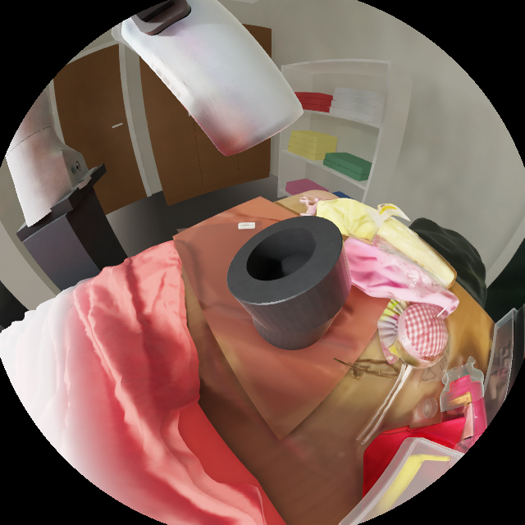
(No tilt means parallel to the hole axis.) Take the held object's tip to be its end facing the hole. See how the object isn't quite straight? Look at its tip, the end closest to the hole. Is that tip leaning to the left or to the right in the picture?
Right
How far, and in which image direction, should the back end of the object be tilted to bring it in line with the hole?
5.5° to the right
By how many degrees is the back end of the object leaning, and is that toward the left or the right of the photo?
5.5°, toward the left.
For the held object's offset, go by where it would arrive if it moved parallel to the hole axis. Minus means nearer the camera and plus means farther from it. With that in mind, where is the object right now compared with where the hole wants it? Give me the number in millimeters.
-3.5 mm
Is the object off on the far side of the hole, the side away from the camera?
No
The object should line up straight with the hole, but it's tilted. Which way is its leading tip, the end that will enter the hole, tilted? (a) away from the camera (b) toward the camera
a
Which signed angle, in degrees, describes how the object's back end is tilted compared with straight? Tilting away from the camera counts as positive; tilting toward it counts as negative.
-7.9°
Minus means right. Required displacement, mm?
26.7 mm
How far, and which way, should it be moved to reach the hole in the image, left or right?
26.7 mm left
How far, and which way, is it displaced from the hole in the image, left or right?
26.7 mm right
